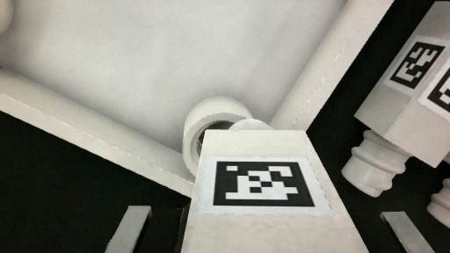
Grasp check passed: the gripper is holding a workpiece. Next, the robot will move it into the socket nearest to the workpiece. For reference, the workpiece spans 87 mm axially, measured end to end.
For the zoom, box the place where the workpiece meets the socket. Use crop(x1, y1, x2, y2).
crop(130, 23, 360, 253)
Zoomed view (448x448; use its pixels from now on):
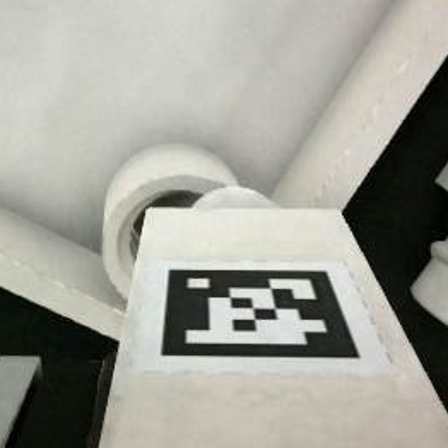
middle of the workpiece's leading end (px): [233, 233]
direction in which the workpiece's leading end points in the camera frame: [0.02, -0.34, 0.94]
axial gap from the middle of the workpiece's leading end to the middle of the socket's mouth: 5 mm
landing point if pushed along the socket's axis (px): [229, 223]
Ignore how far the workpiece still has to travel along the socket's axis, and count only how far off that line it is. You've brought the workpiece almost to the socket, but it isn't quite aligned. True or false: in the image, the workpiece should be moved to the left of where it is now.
True
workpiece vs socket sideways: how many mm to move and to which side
11 mm, left
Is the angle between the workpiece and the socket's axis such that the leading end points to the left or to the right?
right
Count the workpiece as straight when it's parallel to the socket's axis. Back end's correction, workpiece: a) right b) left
a
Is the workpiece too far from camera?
No
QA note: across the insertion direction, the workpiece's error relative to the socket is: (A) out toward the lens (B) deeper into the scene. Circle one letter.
A
